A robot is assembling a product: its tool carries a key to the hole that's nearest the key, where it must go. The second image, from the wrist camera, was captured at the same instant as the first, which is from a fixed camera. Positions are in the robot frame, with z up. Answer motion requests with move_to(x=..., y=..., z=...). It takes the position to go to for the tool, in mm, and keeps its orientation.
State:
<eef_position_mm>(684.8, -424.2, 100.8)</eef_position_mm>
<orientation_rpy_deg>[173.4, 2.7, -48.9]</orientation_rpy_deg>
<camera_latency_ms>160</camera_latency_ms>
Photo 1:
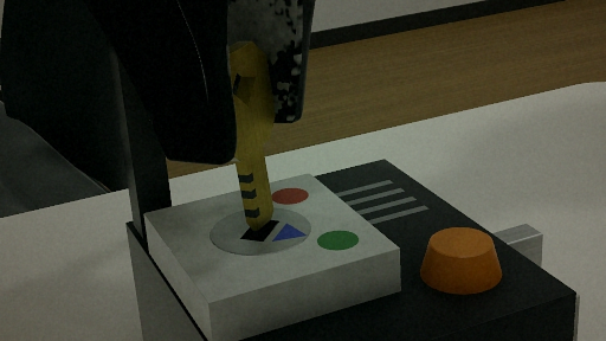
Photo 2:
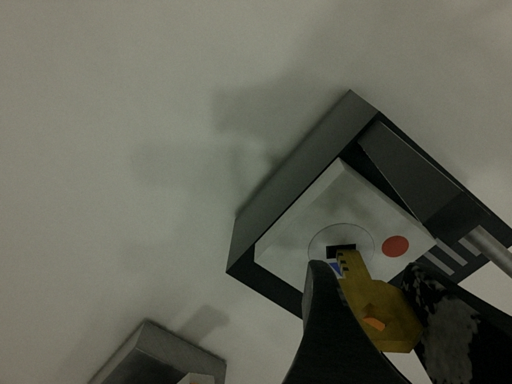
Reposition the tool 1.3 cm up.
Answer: move_to(x=684.8, y=-424.2, z=113.8)
